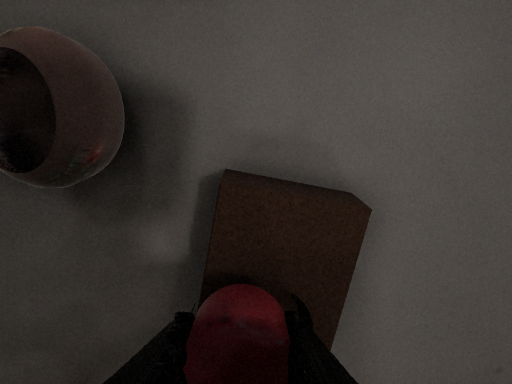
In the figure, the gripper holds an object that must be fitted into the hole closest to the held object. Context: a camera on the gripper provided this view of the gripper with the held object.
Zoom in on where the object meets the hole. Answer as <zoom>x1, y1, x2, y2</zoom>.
<zoom>70, 114, 340, 384</zoom>
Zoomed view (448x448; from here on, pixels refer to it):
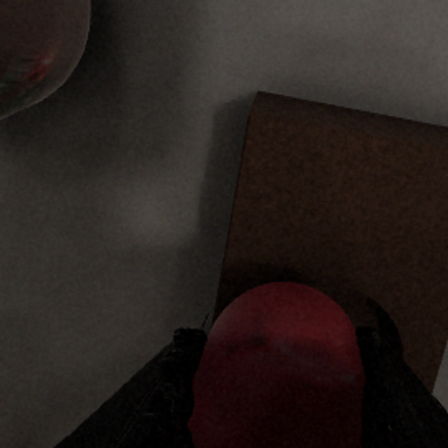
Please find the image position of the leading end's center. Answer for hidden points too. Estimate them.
(280, 371)
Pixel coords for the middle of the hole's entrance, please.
(326, 369)
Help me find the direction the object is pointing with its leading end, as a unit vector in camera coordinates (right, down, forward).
[0.00, -0.23, 0.97]
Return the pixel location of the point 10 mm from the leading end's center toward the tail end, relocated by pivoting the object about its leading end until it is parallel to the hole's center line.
(278, 414)
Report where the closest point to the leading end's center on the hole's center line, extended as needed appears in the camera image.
(329, 407)
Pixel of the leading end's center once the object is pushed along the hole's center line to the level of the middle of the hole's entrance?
(282, 336)
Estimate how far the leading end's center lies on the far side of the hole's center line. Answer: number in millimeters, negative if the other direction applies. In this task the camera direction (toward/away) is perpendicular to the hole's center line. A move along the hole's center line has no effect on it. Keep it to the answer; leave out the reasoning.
-7
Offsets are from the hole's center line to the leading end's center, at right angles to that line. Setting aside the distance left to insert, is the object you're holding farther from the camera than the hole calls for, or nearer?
Nearer
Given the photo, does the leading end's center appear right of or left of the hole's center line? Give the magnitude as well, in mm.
left, 9 mm
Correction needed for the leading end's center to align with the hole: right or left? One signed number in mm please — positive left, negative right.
-9
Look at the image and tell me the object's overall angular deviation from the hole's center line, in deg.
1°
